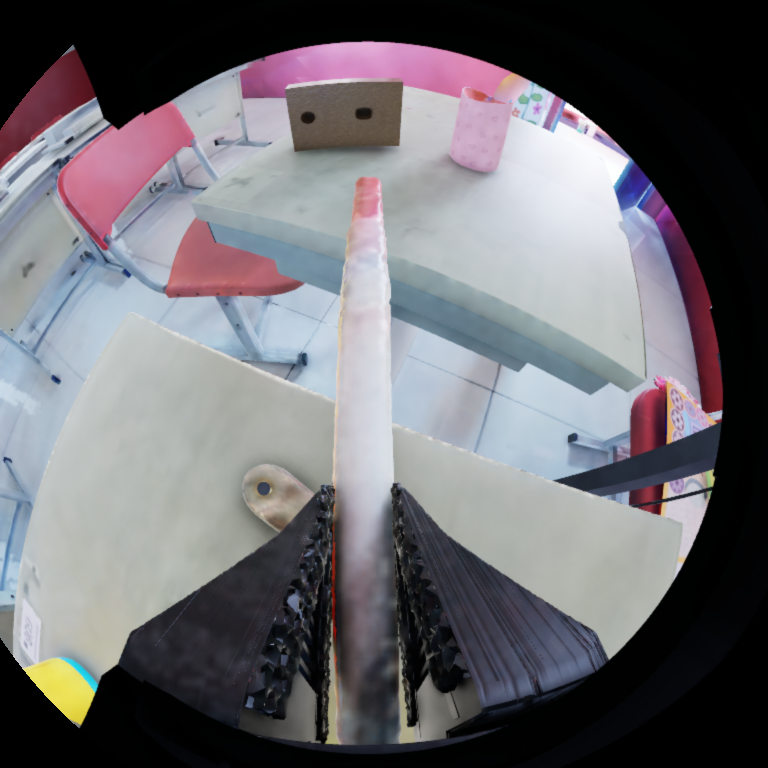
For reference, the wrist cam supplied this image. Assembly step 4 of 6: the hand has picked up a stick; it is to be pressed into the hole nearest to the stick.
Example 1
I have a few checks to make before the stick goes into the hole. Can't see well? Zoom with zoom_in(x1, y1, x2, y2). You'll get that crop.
zoom_in(300, 90, 480, 270)
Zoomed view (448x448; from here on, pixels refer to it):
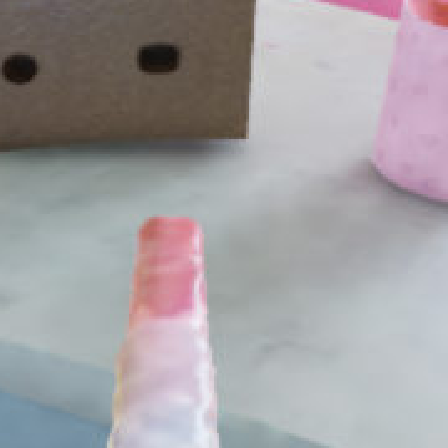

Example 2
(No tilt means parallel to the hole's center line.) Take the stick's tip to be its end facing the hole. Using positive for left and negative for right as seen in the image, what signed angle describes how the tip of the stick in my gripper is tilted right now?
-2°

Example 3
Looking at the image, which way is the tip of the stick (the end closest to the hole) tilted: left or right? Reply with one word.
right

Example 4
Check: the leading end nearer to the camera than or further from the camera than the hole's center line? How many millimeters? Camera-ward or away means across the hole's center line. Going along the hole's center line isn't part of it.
further, 0.1 mm

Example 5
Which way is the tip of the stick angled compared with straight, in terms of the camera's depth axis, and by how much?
Away from the camera, 7°

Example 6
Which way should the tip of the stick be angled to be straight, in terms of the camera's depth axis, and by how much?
Toward the camera, 7°

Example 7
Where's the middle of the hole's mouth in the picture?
[158, 58]

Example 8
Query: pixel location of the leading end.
[170, 238]

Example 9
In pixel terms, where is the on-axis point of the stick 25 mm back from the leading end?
[168, 274]

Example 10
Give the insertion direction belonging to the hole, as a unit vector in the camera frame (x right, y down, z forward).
[-0.07, -0.92, 0.40]

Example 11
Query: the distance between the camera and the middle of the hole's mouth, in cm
41.8 cm

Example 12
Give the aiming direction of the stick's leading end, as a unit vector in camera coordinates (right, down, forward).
[-0.02, -0.87, 0.50]

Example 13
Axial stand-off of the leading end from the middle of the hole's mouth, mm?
Hard to tell from this far: about 148 to 191 mm. A closer look would help.

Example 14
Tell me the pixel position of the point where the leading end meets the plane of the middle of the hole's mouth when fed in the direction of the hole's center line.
[157, 58]
